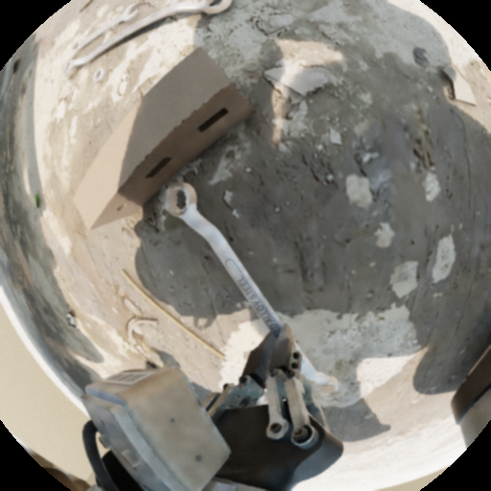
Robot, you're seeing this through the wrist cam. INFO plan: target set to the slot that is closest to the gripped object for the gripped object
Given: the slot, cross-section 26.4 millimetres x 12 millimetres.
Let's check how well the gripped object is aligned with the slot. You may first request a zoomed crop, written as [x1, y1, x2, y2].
[130, 110, 290, 270]
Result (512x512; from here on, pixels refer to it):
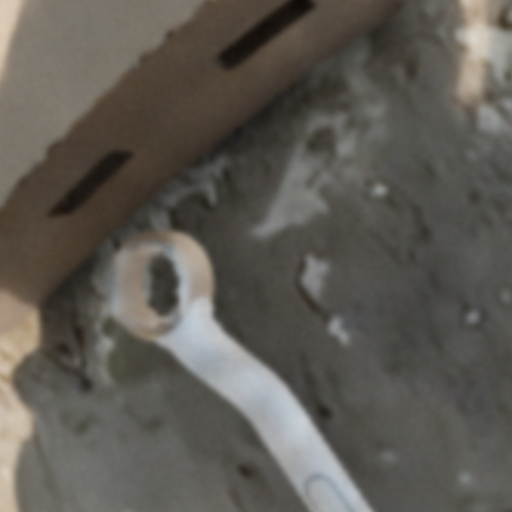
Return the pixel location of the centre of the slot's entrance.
[89, 184]
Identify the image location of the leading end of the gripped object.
[134, 243]
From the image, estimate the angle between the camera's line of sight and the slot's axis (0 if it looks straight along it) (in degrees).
69 deg
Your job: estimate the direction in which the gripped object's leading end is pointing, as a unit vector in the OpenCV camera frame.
[-0.55, -0.83, -0.04]
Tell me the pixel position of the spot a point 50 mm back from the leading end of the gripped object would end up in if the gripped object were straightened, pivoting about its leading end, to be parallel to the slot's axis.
[243, 411]
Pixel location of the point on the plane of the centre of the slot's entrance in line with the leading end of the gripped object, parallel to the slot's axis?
[94, 178]
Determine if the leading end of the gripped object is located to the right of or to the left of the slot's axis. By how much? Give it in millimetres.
Right, 1.7 mm
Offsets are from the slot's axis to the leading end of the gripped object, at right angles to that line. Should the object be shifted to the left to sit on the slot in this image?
Yes
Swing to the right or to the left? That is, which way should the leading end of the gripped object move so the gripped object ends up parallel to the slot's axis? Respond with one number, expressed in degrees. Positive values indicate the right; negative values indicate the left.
0
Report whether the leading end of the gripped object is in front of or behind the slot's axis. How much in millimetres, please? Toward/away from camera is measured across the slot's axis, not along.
Can't tell exactly from this view: probably between 9.0 mm in front and 1.0 mm behind. A closer look or another angle would help.
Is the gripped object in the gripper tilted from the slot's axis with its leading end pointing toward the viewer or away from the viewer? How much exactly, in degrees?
Away, 7 deg
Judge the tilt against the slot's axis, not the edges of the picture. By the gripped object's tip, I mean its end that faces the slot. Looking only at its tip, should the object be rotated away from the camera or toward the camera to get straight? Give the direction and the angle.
Toward the camera, 7°
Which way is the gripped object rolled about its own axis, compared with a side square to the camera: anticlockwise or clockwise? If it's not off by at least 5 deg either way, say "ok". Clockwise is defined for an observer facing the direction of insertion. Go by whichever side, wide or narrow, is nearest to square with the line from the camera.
Anticlockwise
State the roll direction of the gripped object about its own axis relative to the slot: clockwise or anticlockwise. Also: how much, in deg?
Anticlockwise, 2 deg
